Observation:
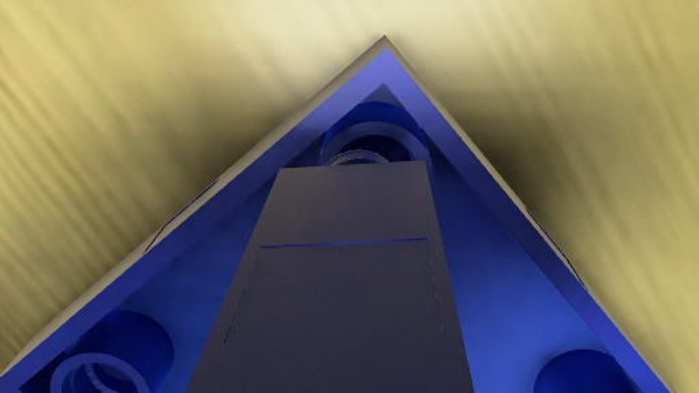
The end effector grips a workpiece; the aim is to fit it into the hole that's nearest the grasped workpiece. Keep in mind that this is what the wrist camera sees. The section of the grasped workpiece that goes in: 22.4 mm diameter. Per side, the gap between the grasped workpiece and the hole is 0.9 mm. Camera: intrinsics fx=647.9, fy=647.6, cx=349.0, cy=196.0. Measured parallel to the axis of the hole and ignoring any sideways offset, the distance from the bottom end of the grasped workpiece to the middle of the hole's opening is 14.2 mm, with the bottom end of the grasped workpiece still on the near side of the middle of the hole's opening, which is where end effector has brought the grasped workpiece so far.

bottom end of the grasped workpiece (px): (359, 187)
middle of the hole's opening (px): (374, 179)
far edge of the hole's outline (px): (373, 221)
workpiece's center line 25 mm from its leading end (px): (356, 229)
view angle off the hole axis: 18.7 degrees
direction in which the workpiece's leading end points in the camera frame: [0.04, -0.37, 0.93]
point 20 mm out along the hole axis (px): (374, 205)
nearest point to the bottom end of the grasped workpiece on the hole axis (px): (374, 197)
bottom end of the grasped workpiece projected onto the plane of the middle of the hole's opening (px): (360, 170)
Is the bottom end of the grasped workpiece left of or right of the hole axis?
left
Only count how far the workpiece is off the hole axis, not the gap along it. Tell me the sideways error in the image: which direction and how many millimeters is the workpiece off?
Left, 3.8 mm
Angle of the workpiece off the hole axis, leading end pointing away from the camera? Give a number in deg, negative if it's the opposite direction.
-1.3
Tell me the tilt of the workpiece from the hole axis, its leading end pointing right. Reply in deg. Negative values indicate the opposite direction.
0.3
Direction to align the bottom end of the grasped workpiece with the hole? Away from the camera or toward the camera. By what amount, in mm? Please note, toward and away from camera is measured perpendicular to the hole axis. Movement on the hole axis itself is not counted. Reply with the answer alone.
2.5 mm away
